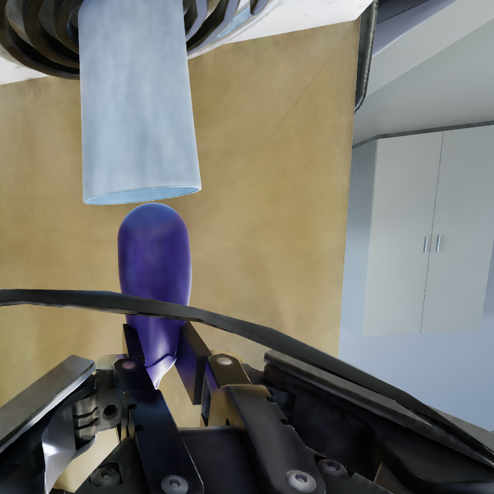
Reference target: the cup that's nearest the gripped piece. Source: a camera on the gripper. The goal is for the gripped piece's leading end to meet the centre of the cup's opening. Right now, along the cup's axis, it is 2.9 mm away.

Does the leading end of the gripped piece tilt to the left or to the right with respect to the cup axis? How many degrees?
0.4 degrees right
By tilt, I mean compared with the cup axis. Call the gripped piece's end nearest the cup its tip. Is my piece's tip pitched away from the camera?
No.
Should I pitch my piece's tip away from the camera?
Yes.
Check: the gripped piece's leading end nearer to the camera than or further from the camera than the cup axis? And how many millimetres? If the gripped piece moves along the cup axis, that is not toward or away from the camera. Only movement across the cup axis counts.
Unclear from this view: somewhere between 11.0 mm nearer and 6.0 mm further. A closer look or another angle would help.
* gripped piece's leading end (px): (149,202)
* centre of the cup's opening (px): (140,196)
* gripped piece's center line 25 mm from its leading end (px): (152,263)
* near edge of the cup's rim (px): (139,189)
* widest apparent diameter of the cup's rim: 114 px
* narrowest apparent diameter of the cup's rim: 12 px
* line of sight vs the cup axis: 84.4 degrees
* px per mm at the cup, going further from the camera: 0.2
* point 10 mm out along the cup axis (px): (142,221)
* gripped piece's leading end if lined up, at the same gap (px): (141,203)
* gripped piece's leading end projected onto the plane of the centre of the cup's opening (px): (149,195)
